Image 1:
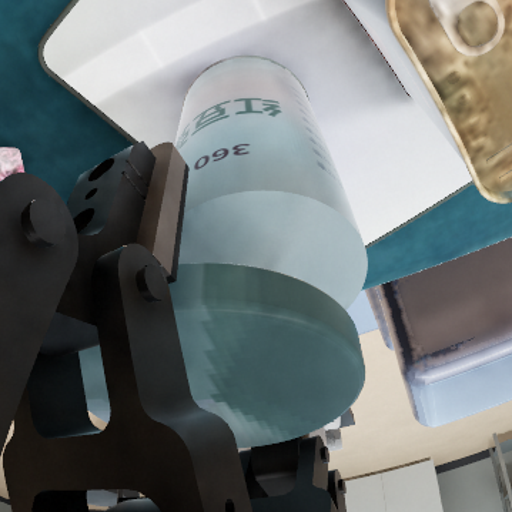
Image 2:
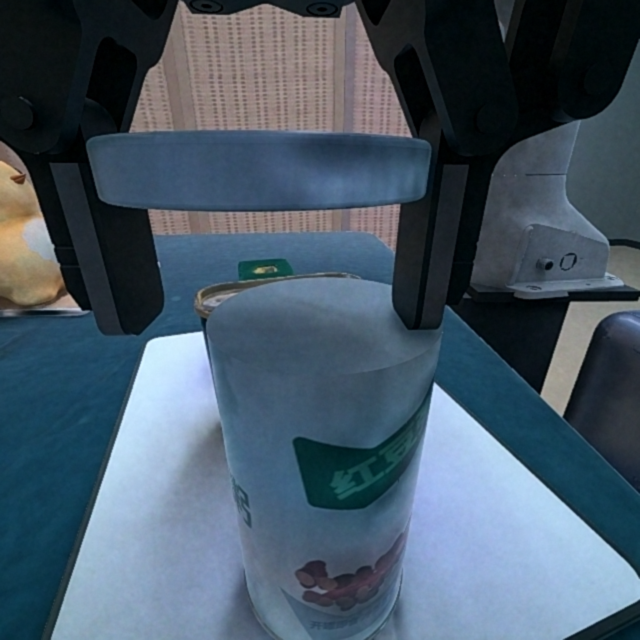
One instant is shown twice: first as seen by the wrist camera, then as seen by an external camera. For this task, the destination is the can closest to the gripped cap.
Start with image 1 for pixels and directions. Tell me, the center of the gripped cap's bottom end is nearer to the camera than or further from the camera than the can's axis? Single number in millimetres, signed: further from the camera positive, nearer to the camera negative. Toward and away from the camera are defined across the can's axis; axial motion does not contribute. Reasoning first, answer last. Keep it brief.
Image 1: leading end at (213, 362), can at (259, 282)
Image 2: leading end at (271, 193), can at (324, 311)
Let g be the gap along the axis, d the offset away from image 1's camera, and s the offset to the right in image 1
s ≈ -12.0 mm
In image 1 it looks 17.9 mm out along the axis: 0.73 g + 0.68 d + 0.05 s = 17.9
In image 2 it looks 26.5 mm out along the axis: 0.92 g - 0.15 d + 0.36 s = 26.5
Solving: g = 32.3 mm, d = -7.5 mm
Answer: -7.5
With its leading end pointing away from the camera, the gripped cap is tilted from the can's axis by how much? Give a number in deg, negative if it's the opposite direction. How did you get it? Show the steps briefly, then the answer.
Leading end at (213, 362)
10 mm back along its center line: (212, 401)
If it were straight, that would be at (212, 401)
The difference has a component of 0.3 px further from the camera
At about 2.03 px/mm, that's 0.3 / 2.03 = 0.1 mm
Its rear end leans asin(0.1 / 10) = 1° that way, so its leading end points nearer to the camera
Answer: -1
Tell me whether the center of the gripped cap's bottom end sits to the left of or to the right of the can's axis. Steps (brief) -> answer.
Leading end at (213, 362), can at (259, 282)
Gap along the axis ≈ 32.2 mm
Pushed straight on, it lands at (217, 264)
Its miss has a component of 41.6 px to the left
Scale that way ≈ 3.48 px/mm
Offset = 41.6 / 3.48 = 12.0 mm
Answer: Left
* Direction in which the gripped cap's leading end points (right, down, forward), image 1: [0.03, -0.69, 0.72]
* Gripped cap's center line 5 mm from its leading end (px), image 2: (270, 169)
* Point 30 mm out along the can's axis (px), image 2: (323, 200)
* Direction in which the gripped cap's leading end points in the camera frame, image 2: [0.00, 0.91, 0.42]
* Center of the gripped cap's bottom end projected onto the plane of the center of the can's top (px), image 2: (280, 323)
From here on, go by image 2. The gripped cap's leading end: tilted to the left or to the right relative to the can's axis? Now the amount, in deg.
1° left
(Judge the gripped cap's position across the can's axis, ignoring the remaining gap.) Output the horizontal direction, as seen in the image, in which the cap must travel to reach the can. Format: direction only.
right
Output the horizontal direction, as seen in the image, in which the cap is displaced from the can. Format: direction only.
left
